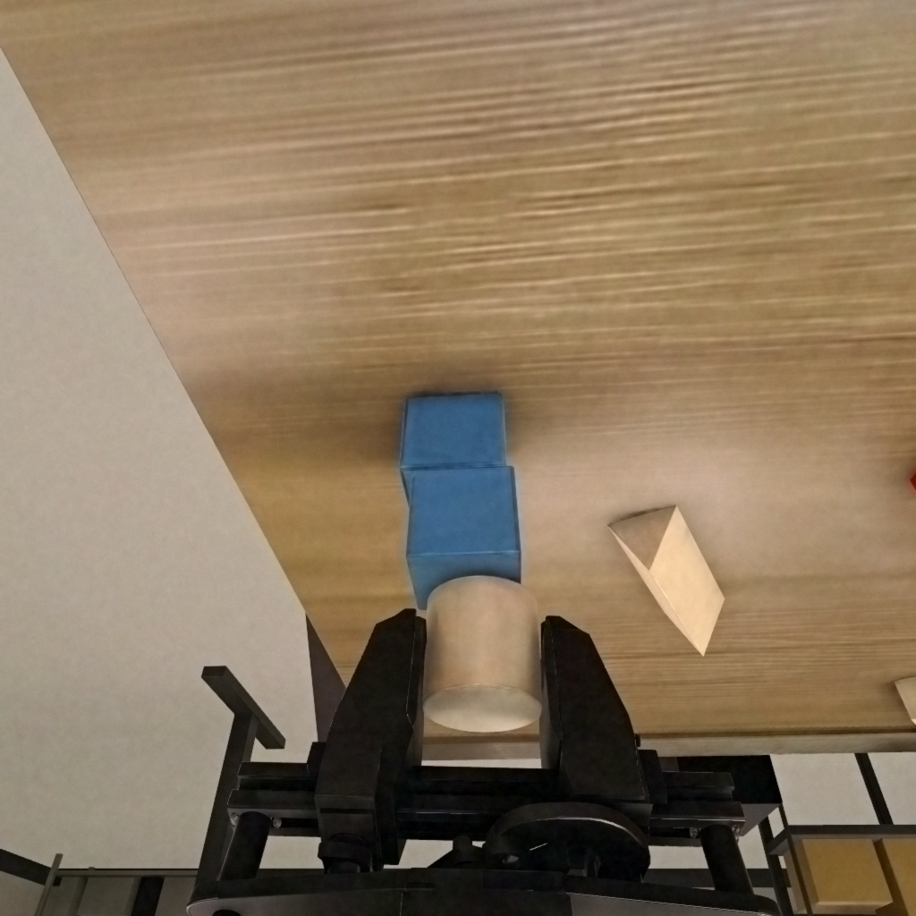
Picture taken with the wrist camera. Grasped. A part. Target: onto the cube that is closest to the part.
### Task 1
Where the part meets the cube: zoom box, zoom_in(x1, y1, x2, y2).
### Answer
zoom_in(340, 460, 610, 730)
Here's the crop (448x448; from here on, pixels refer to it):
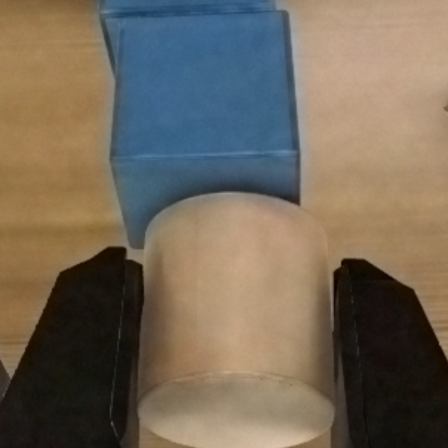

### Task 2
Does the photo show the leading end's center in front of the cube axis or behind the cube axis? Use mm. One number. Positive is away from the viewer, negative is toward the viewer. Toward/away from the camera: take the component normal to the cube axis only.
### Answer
8.2
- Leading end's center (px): (235, 238)
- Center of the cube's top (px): (209, 205)
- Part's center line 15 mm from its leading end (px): (235, 325)
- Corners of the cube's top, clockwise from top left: (105, 158), (301, 153), (302, 247), (128, 251)
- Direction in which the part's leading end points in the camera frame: [0.03, -0.75, 0.66]
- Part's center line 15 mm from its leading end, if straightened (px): (236, 325)
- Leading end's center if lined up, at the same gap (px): (209, 212)
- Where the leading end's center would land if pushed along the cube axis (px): (235, 231)
